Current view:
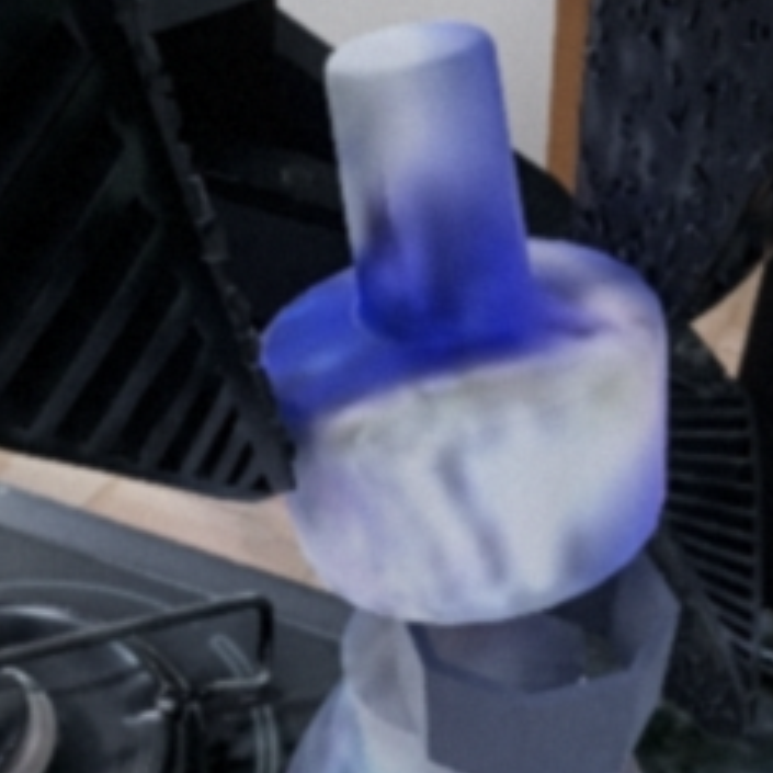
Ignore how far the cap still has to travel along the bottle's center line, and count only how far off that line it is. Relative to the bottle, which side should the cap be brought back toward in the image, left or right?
Right
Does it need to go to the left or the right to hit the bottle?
right
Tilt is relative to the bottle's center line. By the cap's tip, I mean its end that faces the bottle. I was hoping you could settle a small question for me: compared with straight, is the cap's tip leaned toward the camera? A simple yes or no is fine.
Yes
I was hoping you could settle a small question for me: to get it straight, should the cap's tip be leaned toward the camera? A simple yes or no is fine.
No
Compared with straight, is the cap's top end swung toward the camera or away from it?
The top end is swung away from the camera.
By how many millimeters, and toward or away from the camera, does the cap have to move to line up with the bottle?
3.5 mm toward the camera.
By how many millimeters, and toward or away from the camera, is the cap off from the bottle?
3.5 mm away from the camera.
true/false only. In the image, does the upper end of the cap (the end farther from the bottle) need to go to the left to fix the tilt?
false
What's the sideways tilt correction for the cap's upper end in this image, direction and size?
Right, 8.6°
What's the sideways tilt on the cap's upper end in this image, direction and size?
Left, 8.6°
